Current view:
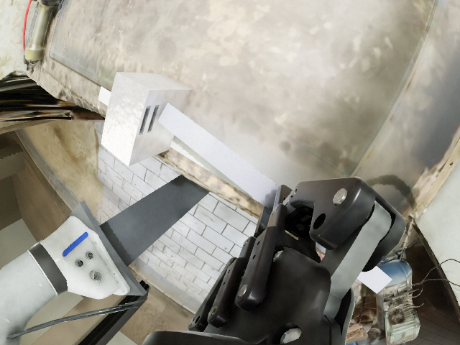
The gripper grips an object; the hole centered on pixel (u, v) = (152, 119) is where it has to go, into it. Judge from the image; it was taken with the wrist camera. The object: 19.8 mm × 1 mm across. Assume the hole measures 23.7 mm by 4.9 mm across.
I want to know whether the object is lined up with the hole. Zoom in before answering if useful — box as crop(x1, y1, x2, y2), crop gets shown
crop(130, 60, 240, 170)
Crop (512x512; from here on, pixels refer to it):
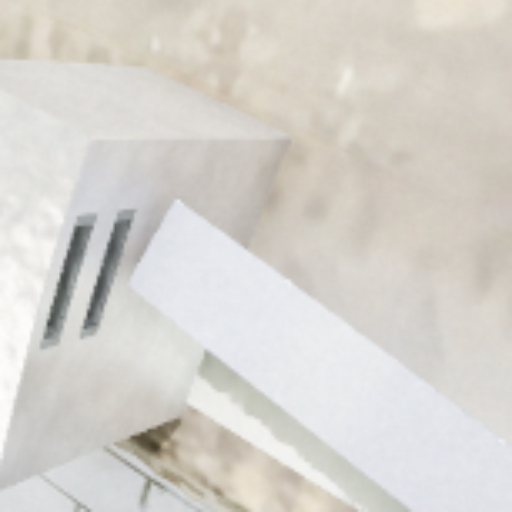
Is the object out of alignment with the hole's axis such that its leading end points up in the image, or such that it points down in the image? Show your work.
Leading end at [152, 243]
50 mm back along its center line: [340, 386]
If it were straight, that would be at [357, 364]
The difference has a component of 27.5 px down in the image
At about 5.59 px/mm, that's 27.5 / 5.59 = 4.9 mm
Its tail end leans asin(4.9 / 50) = 6° that way, so its leading end points up in the image
Answer: up
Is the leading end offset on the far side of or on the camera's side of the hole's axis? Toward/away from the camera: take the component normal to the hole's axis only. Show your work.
Leading end at [152, 243], hole at [106, 274]
Gap along the axis ≈ 2.7 mm
Pushed straight in, it lands at [142, 237]
Its miss has a component of 10.7 px away from the camera
Scale that way ≈ 2.71 px/mm
Offset = 10.7 / 2.71 = 3.9 mm
Answer: far side
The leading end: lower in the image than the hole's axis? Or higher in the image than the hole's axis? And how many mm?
higher, 9.9 mm
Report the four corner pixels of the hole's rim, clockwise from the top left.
[116, 221], [132, 219], [98, 325], [82, 329]
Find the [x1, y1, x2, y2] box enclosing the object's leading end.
[126, 200, 178, 284]
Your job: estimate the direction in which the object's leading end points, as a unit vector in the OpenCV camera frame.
[-0.78, -0.61, 0.15]
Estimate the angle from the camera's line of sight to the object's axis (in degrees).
57°
